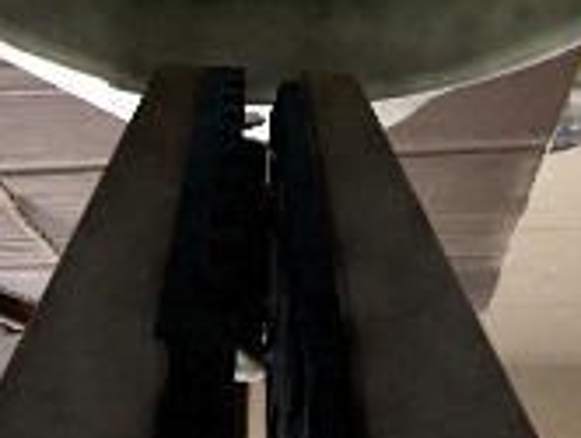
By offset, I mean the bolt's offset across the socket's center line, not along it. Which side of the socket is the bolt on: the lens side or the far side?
the lens side
